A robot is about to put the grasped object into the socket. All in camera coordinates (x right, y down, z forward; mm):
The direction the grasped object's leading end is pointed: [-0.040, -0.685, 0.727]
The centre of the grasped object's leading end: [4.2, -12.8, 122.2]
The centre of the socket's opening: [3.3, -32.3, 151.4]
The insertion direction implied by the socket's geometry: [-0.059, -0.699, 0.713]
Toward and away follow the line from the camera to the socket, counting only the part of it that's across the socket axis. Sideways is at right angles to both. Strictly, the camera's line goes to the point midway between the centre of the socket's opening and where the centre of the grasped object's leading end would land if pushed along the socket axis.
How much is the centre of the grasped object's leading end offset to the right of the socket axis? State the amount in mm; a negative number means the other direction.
-0.3
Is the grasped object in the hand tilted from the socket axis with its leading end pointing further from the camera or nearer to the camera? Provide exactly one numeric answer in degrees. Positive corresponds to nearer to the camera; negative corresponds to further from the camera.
-1
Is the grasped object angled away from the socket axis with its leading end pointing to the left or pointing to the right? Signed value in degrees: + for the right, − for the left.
+1
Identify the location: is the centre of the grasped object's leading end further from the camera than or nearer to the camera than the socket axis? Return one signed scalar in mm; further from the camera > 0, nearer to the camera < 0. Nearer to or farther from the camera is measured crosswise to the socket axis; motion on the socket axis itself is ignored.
-6.6
